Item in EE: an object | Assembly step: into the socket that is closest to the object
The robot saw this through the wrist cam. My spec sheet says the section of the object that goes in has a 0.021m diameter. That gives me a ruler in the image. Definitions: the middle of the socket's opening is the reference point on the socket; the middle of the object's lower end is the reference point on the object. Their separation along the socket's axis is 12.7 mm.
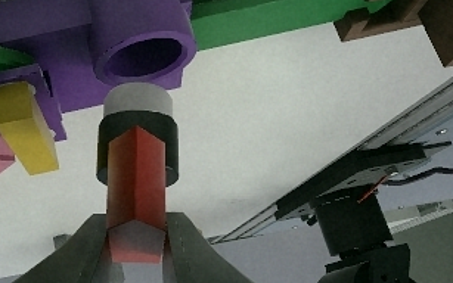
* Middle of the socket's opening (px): (145, 62)
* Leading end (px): (138, 97)
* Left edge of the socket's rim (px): (105, 72)
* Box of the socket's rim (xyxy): [105, 39, 186, 82]
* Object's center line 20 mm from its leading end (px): (137, 157)
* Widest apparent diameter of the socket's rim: 84 px
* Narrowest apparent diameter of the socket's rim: 39 px
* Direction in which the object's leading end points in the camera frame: [0.04, -0.91, 0.42]
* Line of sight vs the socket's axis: 62 deg
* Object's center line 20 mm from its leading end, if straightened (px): (153, 157)
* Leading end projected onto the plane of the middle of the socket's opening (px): (129, 61)
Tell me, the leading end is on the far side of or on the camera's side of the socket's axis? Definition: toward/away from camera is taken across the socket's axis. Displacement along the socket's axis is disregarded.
Camera's side
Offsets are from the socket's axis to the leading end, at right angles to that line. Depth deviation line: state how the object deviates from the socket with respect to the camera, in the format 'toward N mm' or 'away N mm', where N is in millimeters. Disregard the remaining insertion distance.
toward 3 mm
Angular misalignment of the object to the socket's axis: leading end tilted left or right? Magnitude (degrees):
13 deg right
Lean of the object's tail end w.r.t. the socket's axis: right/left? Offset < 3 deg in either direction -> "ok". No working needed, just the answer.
Left
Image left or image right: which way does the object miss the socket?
Image left
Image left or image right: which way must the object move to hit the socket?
Image right
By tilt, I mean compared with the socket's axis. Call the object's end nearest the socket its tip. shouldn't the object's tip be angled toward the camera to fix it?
yes
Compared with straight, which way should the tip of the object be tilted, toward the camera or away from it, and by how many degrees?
Toward the camera, 6°
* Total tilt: 14 deg
